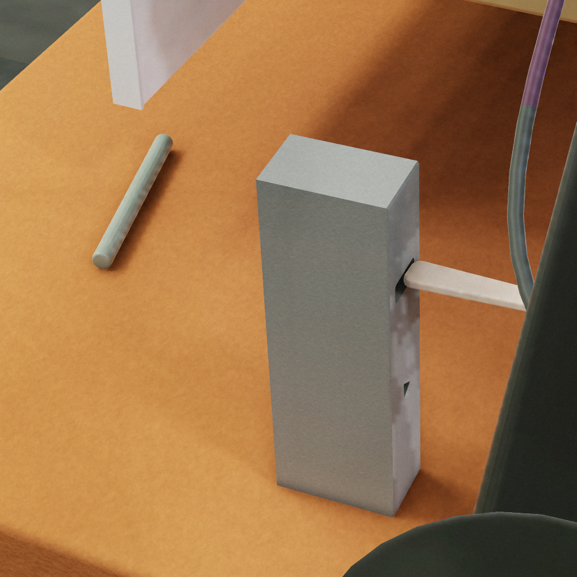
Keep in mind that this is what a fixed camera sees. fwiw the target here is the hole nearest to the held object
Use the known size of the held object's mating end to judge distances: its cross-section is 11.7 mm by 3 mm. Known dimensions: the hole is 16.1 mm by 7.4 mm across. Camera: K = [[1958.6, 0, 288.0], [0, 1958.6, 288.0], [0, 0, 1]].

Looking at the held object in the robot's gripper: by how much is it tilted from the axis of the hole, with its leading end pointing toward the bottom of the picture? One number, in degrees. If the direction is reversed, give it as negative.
0

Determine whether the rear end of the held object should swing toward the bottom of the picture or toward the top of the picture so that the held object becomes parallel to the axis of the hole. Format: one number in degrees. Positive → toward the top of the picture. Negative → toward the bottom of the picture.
0

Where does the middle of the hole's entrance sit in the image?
(404, 280)

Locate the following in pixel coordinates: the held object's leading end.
(408, 272)

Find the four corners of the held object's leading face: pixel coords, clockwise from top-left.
(414, 258), (414, 266), (401, 285), (401, 277)

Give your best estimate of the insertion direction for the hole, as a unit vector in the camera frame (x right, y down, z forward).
[-0.91, -0.22, 0.34]

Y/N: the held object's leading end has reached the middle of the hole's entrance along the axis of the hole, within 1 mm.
yes

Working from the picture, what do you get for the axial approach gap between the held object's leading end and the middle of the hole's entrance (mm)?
0.1 mm

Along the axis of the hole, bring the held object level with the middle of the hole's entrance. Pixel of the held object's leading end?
(407, 272)
